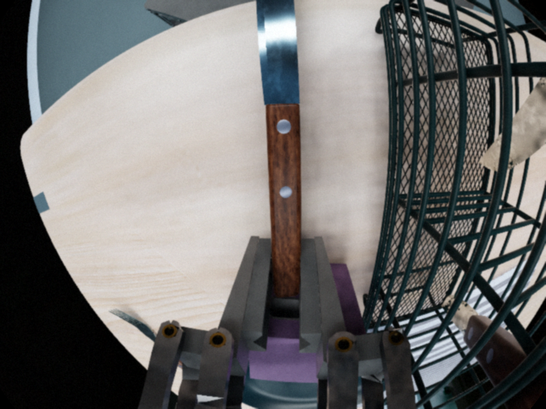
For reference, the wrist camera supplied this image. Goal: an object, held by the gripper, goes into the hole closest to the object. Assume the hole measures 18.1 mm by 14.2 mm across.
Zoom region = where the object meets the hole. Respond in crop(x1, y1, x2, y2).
crop(210, 200, 350, 340)
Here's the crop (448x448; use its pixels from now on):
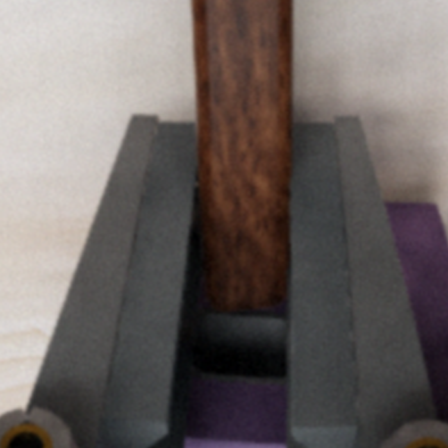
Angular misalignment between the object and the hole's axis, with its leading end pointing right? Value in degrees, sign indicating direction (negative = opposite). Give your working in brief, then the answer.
Leading end at (245, 297)
50 mm back along its center line: (241, 45)
If it were straight, that would be at (273, 46)
The difference has a component of 31.5 px left
At about 6.9 px/mm, that's 31.5 / 6.9 = 4.6 mm
Its rear end leans asin(4.6 / 50) = 5° that way, so its leading end points right
So: 5
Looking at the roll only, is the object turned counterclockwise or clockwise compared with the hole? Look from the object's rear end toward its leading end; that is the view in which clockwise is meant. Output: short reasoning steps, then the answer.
Across its leading end, its midline runs from (207, 300) to (283, 294)
Matched to the hole, that would run from (207, 296) to (283, 298)
So it's rolled about 8° counterclockwise
So: counterclockwise
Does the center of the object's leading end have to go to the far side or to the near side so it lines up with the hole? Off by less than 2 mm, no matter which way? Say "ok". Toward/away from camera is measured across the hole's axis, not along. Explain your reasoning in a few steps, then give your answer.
Leading end at (245, 297), hole at (244, 345)
Gap along the axis ≈ 1.1 mm
Pushed straight in, it lands at (245, 301)
Its miss has a component of 42.9 px to the far side
Scale that way ≈ 4.01 px/mm
Offset = 42.9 / 4.01 = 10.7 mm
So: near side
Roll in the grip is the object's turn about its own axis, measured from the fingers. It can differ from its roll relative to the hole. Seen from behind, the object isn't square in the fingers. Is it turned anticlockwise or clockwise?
anticlockwise
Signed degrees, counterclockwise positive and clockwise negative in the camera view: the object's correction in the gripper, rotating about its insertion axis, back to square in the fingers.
-7°
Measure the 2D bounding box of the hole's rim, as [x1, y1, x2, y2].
[187, 311, 298, 379]
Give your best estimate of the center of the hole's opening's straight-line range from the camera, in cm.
12.7 cm
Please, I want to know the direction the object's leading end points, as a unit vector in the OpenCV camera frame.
[0.04, 0.93, 0.37]
